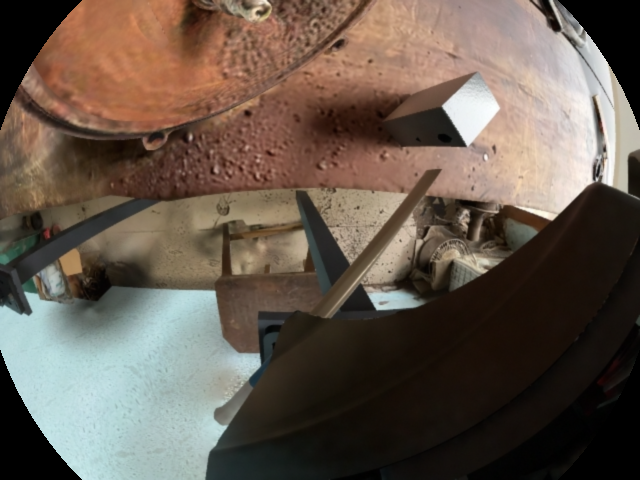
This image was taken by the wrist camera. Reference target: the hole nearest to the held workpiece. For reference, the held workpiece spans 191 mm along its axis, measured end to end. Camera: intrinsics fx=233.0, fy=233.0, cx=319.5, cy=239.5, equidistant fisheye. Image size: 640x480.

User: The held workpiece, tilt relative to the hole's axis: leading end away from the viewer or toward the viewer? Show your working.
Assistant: If it were straight, the held workpiece would be seen about 67° from end-on
It's seen about 56° from end-on
Its tail end leans 67 - 56 = 11° toward the viewer, so its leading end points away from the viewer
Answer: Away
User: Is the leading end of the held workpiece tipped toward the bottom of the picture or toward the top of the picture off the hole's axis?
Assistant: Up
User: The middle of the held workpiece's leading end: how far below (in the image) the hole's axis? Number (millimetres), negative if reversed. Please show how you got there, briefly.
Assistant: Leading end at (434, 169), hole at (444, 138)
Gap along the axis ≈ 18.4 mm
Pushed straight in, it lands at (452, 149)
Its miss has a component of 13.6 px toward the bottom of the picture
Scale that way ≈ 1.78 px/mm
Offset = 13.6 / 1.78 = 7.6 mm
Answer: 7.6
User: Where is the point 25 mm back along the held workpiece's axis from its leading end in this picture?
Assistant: (410, 202)
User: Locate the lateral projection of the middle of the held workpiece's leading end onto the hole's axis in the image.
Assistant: (425, 158)
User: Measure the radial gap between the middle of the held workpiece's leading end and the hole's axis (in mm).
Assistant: 7.9
